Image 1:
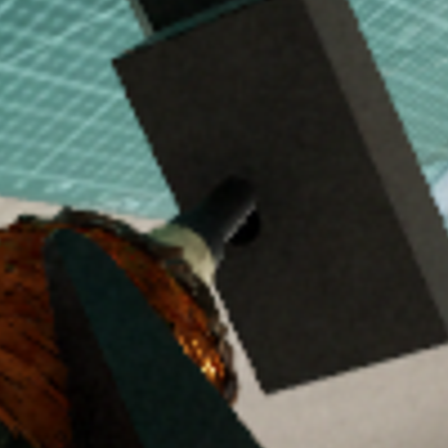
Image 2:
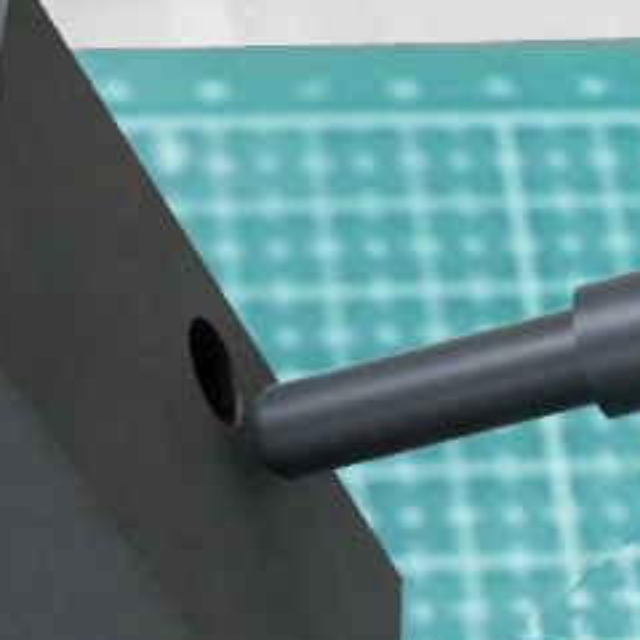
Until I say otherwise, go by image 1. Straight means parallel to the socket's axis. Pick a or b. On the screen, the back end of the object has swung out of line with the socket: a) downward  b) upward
b
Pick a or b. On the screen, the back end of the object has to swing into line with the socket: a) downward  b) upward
a
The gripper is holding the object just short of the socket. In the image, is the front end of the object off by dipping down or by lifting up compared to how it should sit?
down
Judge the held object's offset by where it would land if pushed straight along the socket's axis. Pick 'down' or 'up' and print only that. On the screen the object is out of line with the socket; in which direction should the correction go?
down
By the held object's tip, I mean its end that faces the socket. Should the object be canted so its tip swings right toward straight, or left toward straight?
Right
